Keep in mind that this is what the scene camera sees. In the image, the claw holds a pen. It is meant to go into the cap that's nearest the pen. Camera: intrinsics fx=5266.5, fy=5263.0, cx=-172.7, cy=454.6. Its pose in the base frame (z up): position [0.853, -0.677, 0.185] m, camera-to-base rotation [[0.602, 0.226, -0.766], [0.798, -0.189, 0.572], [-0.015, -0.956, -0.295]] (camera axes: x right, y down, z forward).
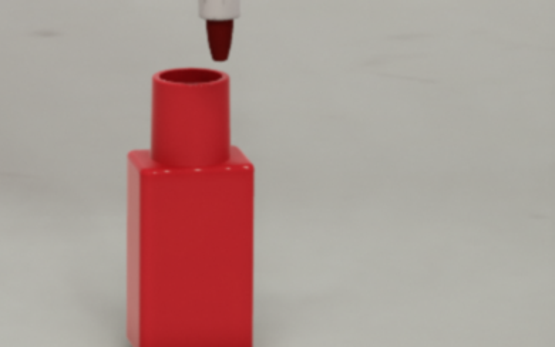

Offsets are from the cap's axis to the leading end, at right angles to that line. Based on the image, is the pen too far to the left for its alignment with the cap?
No

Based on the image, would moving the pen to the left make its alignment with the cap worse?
No

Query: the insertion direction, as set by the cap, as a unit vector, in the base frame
[0.00, 0.00, -1.00]

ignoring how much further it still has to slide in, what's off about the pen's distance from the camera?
it's too close

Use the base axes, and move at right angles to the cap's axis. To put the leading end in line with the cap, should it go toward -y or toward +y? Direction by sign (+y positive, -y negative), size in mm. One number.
+3

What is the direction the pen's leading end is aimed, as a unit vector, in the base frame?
[0.02, 0.00, -1.00]

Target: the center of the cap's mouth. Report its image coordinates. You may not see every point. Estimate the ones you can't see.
(190, 76)

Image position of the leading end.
(220, 61)

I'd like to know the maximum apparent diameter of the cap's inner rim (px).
63

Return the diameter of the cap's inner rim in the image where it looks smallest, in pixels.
14

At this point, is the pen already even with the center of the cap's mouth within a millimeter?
No

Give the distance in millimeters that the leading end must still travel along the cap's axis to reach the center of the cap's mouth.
4 mm

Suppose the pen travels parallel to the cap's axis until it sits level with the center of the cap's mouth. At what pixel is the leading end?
(219, 92)
